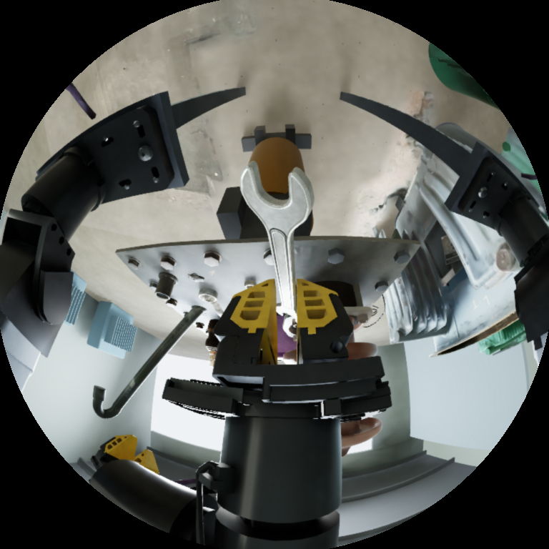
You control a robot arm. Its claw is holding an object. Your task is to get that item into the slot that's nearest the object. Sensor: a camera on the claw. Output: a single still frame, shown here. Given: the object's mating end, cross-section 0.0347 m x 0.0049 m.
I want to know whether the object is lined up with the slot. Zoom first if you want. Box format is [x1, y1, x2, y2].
[210, 220, 350, 360]
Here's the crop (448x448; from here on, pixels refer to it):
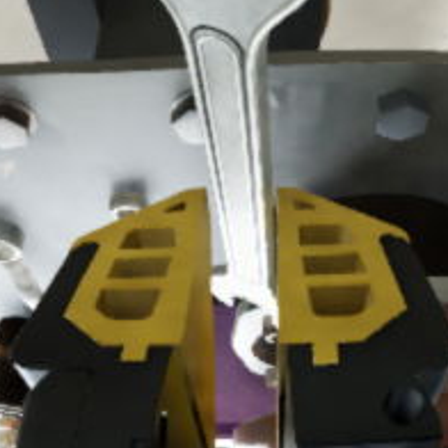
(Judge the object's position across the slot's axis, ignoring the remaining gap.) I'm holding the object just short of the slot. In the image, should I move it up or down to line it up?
down
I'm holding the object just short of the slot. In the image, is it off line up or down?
up
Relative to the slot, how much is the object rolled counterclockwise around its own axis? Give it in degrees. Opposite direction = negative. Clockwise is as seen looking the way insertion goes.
-27
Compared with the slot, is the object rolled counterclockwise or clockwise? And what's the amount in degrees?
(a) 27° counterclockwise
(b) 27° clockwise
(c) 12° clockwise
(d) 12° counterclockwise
b
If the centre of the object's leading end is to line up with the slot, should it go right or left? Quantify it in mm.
left, 8 mm
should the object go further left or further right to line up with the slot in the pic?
further left
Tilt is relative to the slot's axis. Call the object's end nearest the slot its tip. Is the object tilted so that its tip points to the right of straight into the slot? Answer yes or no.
yes
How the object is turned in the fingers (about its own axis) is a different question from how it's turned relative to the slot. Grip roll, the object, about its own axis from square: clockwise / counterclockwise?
clockwise
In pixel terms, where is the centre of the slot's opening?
(243, 428)
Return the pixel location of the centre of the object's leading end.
(255, 311)
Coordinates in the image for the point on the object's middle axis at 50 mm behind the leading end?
(249, 260)
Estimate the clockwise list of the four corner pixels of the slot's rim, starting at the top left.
(210, 422), (275, 422), (275, 433), (210, 433)
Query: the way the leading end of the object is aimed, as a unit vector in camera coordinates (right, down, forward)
[0.11, 0.49, 0.86]
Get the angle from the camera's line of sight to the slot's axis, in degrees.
10°
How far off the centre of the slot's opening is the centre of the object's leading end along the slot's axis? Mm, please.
Hard to tell when looking along the axis: about 125 to 161 mm. A side view would settle it.
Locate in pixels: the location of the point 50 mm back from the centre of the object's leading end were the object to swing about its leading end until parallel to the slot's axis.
(254, 250)
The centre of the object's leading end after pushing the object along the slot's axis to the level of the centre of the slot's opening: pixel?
(256, 395)
